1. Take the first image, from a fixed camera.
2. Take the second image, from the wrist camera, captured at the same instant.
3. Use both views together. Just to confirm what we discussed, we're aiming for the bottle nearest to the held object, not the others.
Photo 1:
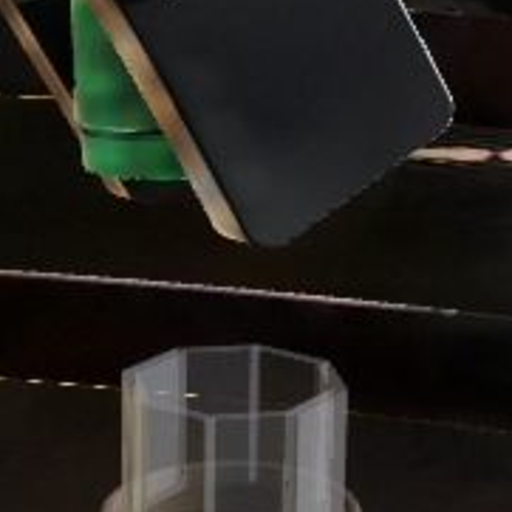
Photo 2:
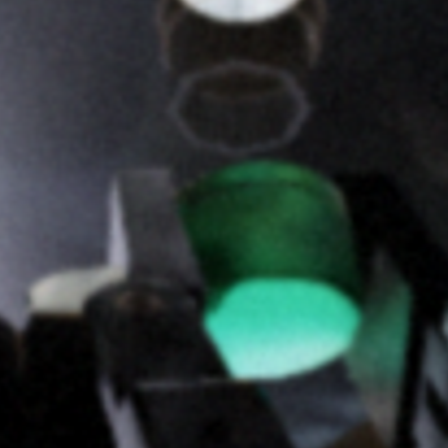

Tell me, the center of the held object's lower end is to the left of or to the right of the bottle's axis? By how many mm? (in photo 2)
right, 2 mm

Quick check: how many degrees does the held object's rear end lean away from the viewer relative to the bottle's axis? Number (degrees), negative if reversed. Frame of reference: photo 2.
-1

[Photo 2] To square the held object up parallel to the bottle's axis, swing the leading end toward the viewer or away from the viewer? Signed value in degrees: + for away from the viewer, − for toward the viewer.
-1

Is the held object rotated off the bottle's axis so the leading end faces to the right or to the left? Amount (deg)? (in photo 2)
left, 7°

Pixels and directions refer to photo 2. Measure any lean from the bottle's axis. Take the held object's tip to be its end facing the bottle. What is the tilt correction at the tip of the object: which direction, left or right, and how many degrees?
Right, 7°

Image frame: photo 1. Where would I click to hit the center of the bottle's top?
[234, 381]

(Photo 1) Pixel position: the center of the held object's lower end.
[225, 158]

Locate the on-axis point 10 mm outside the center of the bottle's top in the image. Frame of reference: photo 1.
[236, 275]

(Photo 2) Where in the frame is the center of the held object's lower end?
[251, 221]

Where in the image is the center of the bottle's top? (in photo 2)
[237, 109]

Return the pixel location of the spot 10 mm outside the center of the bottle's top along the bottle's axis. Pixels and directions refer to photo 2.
[236, 162]

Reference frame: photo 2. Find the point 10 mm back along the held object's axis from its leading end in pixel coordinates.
[259, 281]

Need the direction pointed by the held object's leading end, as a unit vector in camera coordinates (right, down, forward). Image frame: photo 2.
[0.00, -0.78, 0.62]

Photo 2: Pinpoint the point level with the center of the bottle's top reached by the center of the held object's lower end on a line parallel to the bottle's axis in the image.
[252, 109]

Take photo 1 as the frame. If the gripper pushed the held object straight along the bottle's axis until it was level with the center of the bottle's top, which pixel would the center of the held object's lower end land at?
[222, 374]
